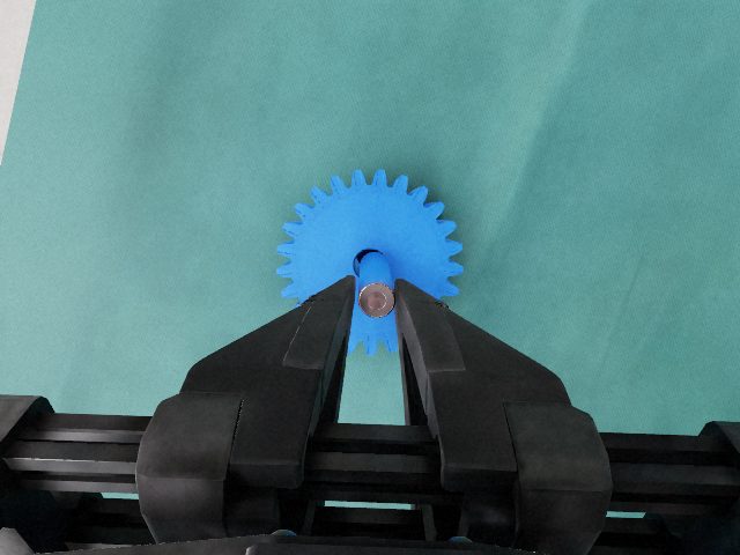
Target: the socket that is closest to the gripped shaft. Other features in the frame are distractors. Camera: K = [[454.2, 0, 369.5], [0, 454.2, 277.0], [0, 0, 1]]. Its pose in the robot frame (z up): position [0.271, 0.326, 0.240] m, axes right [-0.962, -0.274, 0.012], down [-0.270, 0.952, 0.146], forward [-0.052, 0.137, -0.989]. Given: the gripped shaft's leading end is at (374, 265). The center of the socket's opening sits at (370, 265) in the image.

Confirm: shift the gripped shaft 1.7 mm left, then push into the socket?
Not yet. Swing the gripped shaft's back end 6 degrees up in the image, pivoting on its leading end. Then make that move, and slide it straight in.
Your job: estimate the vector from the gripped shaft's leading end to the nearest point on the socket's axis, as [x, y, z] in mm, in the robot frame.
[1.6, 0.6, 0.0]
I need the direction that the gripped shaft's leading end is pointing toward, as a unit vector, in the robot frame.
[0.02, -0.10, -0.99]
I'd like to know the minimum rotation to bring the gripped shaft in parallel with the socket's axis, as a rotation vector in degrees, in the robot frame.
[6, 1, 0]
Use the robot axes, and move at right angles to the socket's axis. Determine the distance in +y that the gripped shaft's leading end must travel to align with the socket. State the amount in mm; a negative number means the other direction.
+0.6
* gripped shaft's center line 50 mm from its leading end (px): (376, 300)
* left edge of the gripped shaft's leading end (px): (359, 265)
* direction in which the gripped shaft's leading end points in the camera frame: [-0.01, -0.24, 0.97]
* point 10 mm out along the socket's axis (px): (370, 268)
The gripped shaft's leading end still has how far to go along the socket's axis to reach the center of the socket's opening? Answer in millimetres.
Can't tell exactly from nearly end-on: about 0 to 19 mm. A side view would settle it.
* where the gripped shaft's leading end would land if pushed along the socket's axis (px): (373, 264)
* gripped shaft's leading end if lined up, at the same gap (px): (370, 266)
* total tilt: 6 degrees
